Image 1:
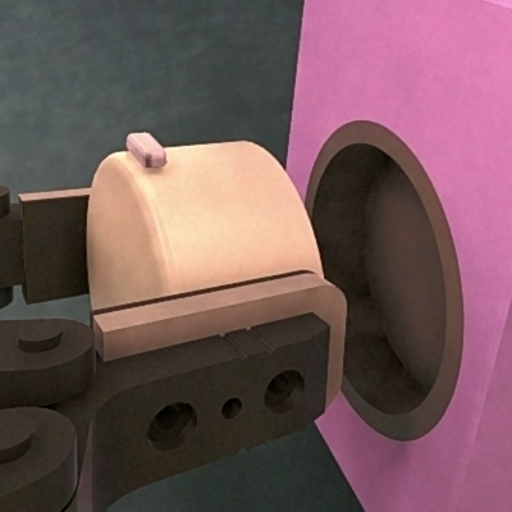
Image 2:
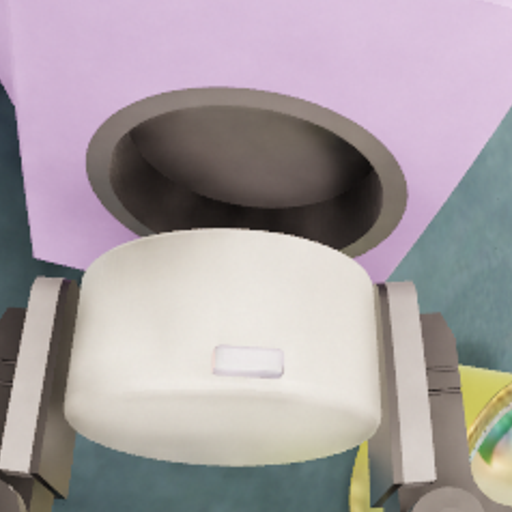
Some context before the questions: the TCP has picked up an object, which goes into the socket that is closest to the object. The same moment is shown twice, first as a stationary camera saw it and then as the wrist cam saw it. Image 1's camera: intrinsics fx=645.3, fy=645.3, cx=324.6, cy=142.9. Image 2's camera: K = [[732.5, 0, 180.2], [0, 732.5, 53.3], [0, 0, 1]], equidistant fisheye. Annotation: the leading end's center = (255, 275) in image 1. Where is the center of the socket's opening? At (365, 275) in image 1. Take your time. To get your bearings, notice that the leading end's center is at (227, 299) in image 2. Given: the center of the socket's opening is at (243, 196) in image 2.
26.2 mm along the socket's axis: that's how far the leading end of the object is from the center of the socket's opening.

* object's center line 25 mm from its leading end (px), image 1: (131, 301)
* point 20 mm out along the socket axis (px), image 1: (282, 288)
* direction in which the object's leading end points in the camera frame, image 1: [0.84, -0.08, 0.54]
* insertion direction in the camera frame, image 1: [0.90, -0.05, 0.44]
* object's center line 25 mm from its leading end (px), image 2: (221, 427)
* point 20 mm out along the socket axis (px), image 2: (230, 279)
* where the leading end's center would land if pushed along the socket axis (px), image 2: (245, 185)
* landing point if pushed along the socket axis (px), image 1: (367, 258)
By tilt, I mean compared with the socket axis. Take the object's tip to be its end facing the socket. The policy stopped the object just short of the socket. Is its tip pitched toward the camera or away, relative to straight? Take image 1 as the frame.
Its tip is pitched away from the camera.
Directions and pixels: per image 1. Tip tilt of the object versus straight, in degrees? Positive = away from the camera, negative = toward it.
+5.8°
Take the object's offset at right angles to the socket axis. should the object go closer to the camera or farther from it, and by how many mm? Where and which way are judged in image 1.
farther from the camera, 2 mm
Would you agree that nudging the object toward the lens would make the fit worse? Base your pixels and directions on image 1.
Yes
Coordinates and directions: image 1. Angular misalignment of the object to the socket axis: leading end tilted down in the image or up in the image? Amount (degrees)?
up, 3.5 degrees
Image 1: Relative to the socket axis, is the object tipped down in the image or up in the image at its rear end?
down
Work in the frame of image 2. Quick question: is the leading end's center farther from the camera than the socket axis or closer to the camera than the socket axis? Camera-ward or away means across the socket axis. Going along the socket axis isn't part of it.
closer
